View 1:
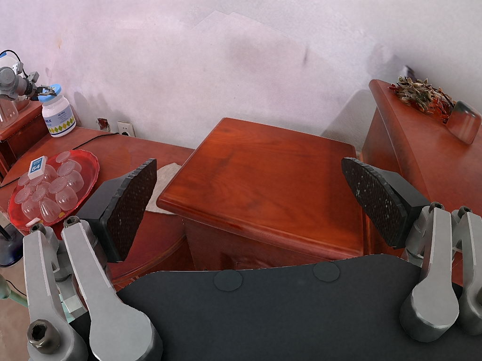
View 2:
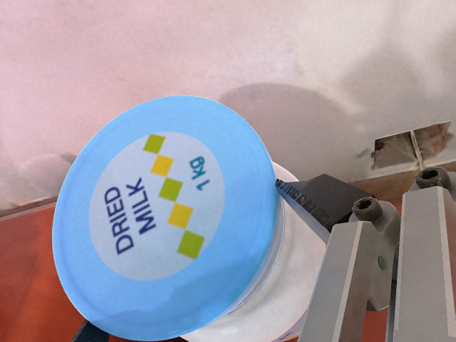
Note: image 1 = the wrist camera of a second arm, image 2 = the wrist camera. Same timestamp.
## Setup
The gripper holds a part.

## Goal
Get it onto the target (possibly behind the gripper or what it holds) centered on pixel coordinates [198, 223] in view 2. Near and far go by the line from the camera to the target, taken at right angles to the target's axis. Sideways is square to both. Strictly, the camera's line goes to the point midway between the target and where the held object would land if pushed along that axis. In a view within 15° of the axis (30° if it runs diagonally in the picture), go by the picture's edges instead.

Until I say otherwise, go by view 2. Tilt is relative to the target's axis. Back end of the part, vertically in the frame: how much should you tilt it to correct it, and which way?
3°, up
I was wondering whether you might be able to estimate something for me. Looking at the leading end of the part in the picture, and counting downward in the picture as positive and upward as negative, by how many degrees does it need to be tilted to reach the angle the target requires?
+3°
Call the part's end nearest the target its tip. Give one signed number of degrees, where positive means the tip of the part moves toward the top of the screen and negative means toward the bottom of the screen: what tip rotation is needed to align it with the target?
-3
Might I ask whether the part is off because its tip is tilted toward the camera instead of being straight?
No
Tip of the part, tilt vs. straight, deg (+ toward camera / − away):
-11°
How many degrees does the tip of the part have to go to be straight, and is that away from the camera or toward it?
11°, toward the camera
